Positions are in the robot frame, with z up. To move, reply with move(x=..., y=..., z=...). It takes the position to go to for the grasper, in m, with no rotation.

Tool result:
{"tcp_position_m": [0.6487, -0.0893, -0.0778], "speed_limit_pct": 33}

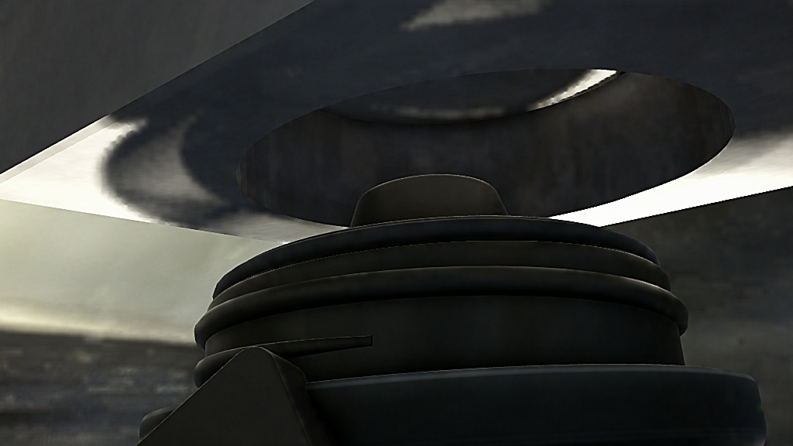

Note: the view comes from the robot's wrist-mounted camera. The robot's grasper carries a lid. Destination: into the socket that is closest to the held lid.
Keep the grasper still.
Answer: move(x=0.6487, y=-0.0893, z=-0.0778)

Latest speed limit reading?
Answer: 33%
